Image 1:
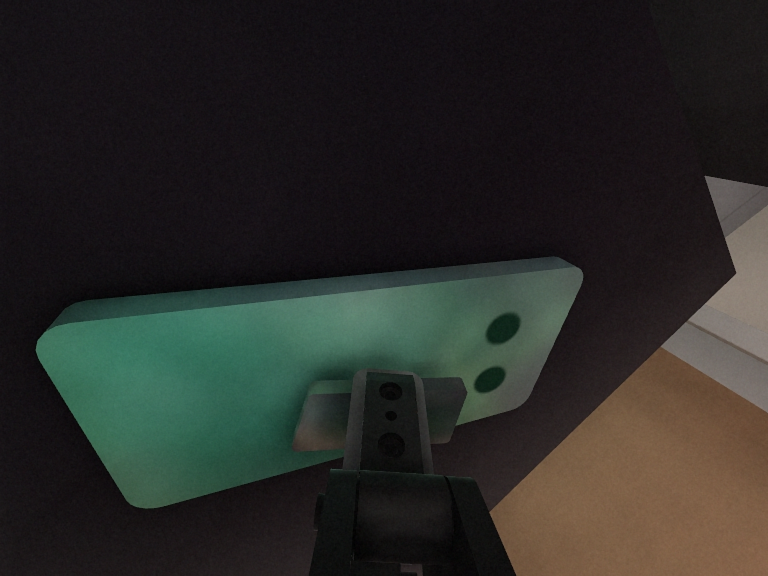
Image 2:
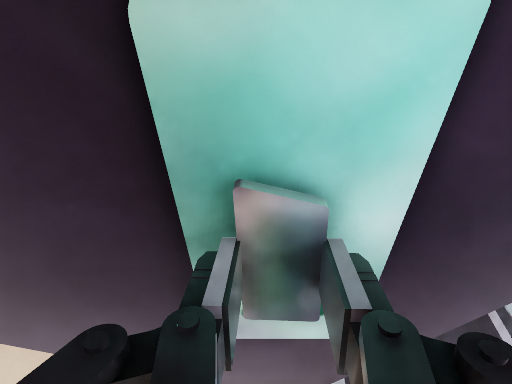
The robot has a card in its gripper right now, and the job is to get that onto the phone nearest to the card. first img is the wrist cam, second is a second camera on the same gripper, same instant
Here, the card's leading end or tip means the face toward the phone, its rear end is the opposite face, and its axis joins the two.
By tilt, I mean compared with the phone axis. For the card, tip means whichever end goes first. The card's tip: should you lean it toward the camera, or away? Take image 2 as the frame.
toward
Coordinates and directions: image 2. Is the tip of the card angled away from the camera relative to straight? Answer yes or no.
yes
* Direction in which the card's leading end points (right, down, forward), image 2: [0.03, -0.47, 0.88]
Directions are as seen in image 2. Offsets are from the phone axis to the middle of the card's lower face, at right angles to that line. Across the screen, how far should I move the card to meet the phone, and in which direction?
4.0 mm to the right
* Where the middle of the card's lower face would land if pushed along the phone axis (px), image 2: [279, 235]
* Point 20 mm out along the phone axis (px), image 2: [295, 285]
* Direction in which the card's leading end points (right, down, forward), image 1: [-0.10, -0.52, 0.85]
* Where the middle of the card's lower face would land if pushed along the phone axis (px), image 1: [369, 391]
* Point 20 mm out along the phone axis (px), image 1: [397, 426]
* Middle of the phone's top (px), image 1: [377, 382]
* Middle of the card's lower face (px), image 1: [375, 408]
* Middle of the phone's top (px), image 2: [290, 240]
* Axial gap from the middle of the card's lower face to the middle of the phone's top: 8.0 mm
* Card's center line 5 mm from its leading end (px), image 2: [281, 261]
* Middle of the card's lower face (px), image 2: [280, 252]
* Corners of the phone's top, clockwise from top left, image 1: [21, 327], [590, 265], [530, 405], [131, 517]
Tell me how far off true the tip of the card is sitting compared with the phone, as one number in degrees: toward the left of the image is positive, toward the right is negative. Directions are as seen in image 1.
-13.4°
